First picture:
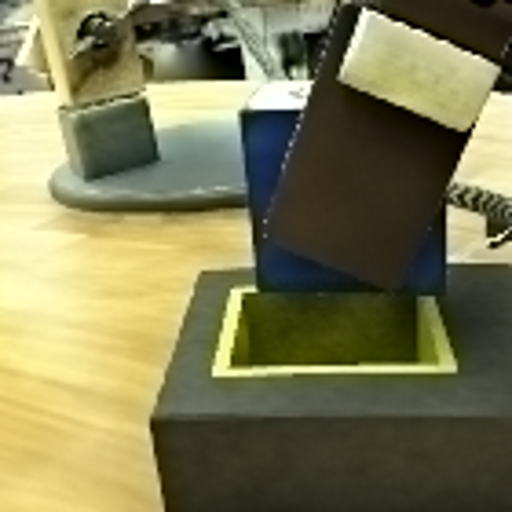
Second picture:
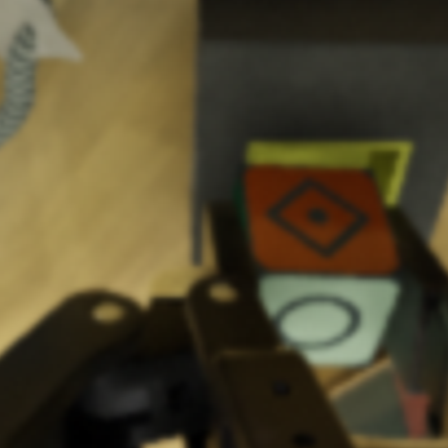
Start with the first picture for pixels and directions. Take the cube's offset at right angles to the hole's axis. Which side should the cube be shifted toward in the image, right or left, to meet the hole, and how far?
Left, 4 mm

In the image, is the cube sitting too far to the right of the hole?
Yes

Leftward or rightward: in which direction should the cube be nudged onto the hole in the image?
Leftward

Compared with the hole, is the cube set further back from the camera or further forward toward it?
Further back

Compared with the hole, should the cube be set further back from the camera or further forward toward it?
Further forward

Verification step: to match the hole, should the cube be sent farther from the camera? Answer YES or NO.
NO

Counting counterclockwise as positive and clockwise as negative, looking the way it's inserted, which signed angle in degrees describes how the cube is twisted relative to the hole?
-4°

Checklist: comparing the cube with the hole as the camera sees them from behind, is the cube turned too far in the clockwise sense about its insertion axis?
Yes

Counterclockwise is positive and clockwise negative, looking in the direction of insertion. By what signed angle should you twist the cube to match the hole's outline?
+4°
